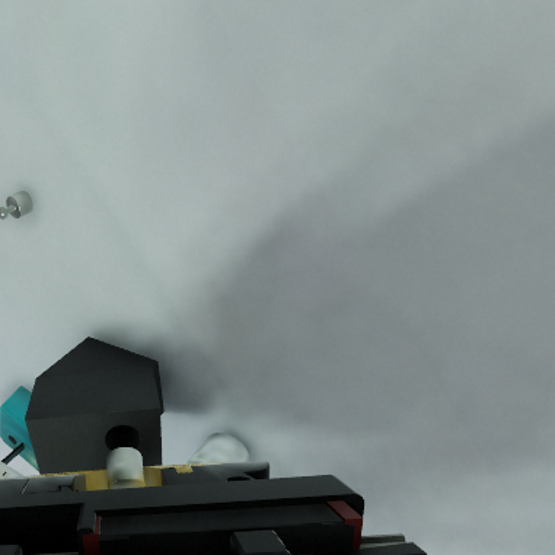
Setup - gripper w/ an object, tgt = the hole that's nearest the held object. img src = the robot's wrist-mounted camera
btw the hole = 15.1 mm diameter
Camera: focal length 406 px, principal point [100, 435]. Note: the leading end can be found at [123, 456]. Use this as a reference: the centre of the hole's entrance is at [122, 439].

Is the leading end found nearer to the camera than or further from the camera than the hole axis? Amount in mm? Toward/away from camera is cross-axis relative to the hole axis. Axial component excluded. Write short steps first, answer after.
Leading end at [123, 456], hole at [122, 439]
Gap along the axis ≈ 9.3 mm
Pushed straight in, it lands at [123, 442]
Its miss has a component of 3.0 px further from the camera
Scale that way ≈ 1.87 px/mm
Offset = 3.0 / 1.87 = 1.6 mm
Answer: further, 1.6 mm
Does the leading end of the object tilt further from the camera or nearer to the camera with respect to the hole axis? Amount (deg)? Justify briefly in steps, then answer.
Leading end at [123, 456]
10 mm back along its center line: [125, 477]
If it were straight, that would be at [124, 473]
The difference has a component of 4.7 px further from the camera
At about 1.91 px/mm, that's 4.7 / 1.91 = 2.5 mm
Its tail end leans asin(2.5 / 10) = 14° that way, so its leading end points nearer to the camera
Answer: nearer, 14°
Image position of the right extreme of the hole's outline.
[140, 438]
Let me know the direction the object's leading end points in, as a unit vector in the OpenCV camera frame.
[-0.03, -0.78, 0.63]
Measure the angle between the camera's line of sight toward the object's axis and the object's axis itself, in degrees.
54°
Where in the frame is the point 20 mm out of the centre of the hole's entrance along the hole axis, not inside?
[124, 471]
